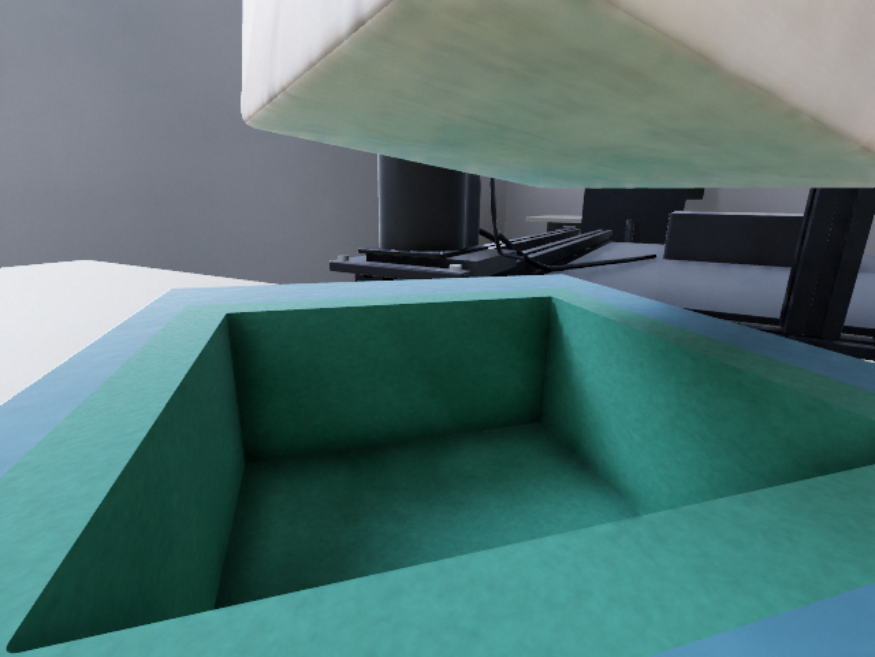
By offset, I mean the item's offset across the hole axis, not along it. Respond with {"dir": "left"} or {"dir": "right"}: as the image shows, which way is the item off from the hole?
{"dir": "right"}
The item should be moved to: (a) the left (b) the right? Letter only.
a
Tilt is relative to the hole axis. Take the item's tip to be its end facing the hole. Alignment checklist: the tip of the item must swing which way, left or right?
right
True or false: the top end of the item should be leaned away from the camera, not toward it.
False
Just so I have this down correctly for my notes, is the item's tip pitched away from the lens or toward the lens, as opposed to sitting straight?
Toward
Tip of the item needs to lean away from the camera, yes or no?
Yes
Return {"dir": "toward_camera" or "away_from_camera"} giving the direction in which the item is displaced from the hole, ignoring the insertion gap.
{"dir": "away_from_camera"}
